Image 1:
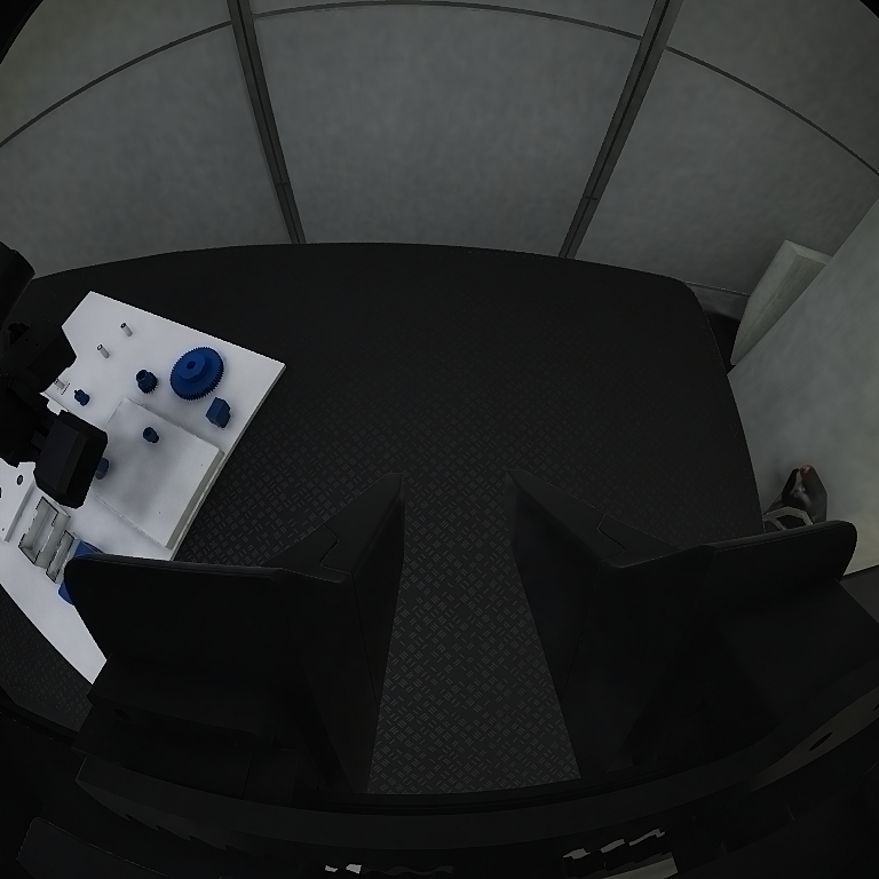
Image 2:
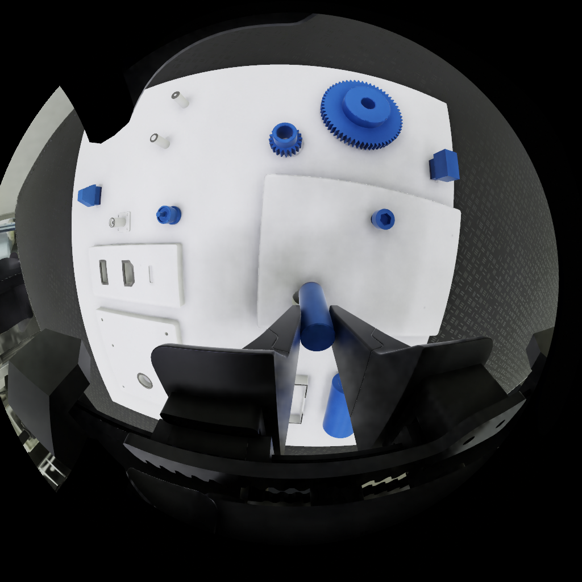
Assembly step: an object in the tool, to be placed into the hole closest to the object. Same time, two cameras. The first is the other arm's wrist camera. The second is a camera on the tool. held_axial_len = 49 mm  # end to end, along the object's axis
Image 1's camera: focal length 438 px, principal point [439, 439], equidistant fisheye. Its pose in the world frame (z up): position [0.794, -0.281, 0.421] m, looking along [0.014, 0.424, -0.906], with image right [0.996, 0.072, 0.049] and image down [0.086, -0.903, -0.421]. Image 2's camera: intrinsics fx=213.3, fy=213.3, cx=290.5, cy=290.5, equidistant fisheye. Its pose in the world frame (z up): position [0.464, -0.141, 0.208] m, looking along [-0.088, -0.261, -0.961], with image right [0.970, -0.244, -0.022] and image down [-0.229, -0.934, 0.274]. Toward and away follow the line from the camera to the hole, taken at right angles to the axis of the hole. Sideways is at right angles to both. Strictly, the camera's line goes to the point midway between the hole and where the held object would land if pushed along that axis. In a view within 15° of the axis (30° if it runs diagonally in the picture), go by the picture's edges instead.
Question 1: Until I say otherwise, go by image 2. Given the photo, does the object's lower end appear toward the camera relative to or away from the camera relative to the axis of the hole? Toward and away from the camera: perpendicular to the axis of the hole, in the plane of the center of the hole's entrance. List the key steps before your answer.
Image 2: leading end at [311, 292], hole at [304, 300]
Image 1: leading end at [103, 465], hole at [101, 471]
Let g be the gap along the axis, d the offset away from image 2's camera, and s the offset to the right in image 2
s ≈ 5.1 mm
In image 2 it looks -4.3 mm out along the axis: 0.32 g + 0.95 d - 0.05 s = -4.3
In image 1 it looks 0.3 mm out along the axis: 0.71 g - 0.15 d - 0.69 s = 0.3
Solving: g = 4.2 mm, d = -5.7 mm
Final answer: toward
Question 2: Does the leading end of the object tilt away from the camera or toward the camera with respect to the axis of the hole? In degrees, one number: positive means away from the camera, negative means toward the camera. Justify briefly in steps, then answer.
If it were straight, the object would be seen about 17° from end-on
It's seen about 25° from end-on
Its rear end leans 25 - 17 = 8° away from the camera, so its leading end points toward the camera
Final answer: -8
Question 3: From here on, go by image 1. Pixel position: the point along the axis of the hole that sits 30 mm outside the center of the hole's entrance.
[84, 460]
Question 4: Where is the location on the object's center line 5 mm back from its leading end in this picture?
[100, 464]
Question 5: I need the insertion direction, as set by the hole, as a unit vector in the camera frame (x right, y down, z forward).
[-0.05, 0.42, 0.91]
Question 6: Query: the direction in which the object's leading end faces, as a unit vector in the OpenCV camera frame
[-0.01, 0.29, 0.96]
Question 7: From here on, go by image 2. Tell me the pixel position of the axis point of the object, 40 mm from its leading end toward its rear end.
[316, 327]
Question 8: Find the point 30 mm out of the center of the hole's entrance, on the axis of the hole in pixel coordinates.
[306, 317]
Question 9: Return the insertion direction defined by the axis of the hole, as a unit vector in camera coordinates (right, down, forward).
[0.02, -0.27, 0.96]
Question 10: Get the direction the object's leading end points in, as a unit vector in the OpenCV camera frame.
[0.02, -0.41, 0.91]
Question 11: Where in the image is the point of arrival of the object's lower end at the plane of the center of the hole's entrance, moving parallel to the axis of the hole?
[310, 291]
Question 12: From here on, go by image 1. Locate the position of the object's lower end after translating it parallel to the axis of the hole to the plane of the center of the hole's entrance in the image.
[106, 467]
